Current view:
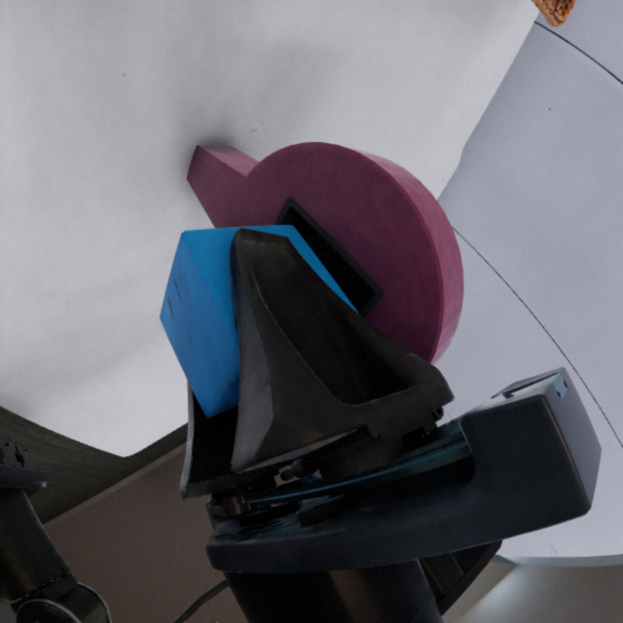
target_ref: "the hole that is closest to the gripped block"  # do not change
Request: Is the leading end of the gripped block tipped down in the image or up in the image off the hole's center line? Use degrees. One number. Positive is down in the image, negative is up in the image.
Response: 4

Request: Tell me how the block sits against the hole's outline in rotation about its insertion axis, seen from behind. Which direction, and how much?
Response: Clockwise, 4 degrees

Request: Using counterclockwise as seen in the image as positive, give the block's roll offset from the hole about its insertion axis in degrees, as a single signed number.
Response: -4

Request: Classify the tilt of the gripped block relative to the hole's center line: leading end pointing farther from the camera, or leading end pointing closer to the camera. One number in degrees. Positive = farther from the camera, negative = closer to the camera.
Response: -1

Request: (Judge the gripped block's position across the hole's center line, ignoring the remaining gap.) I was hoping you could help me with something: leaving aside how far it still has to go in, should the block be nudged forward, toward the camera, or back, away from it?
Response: forward

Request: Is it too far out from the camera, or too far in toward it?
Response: Too far out from the camera, 2 mm.

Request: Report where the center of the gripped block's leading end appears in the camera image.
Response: (296, 304)

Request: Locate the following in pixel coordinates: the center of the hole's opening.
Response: (301, 290)

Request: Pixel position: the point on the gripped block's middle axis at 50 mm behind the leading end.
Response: (191, 333)

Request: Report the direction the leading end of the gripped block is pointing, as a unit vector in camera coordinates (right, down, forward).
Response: [0.69, -0.21, 0.69]

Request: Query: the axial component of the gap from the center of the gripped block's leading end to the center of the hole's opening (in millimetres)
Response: 3 mm

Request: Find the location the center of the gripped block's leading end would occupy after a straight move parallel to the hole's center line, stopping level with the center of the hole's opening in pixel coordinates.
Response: (301, 303)

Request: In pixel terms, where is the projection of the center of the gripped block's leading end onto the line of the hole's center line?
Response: (295, 292)

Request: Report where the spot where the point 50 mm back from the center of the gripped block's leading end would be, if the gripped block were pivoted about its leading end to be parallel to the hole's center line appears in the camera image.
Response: (196, 342)
